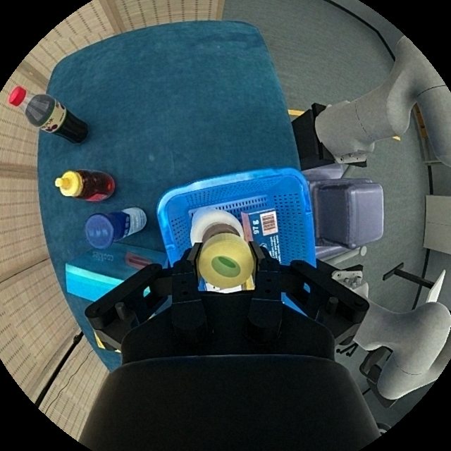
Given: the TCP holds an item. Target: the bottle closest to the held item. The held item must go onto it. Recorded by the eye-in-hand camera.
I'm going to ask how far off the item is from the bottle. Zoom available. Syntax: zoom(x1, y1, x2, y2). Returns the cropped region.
zoom(190, 220, 290, 320)
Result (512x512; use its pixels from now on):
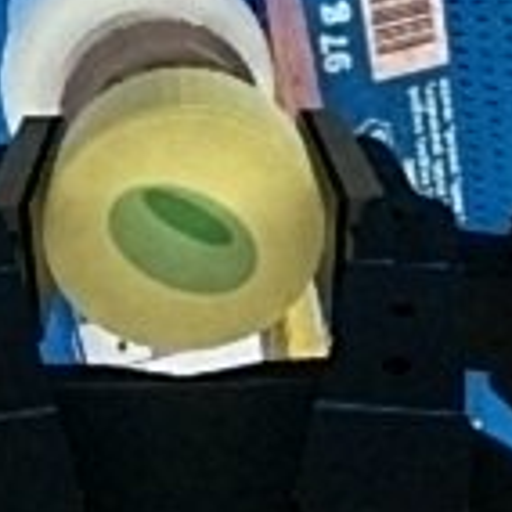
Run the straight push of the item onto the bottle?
No. Tilt the item's tail end 9° right and 9° up in the image, pivoting on its leading end. Shift the item 0.0034 m right. Then push it straight on.
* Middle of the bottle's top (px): (174, 140)
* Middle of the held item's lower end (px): (182, 185)
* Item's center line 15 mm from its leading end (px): (183, 231)
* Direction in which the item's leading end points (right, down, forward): [-0.01, -0.28, 0.96]
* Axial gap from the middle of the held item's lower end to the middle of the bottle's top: 0.0273 m
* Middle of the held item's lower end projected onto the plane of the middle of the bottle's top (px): (157, 142)
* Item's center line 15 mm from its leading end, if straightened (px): (200, 216)
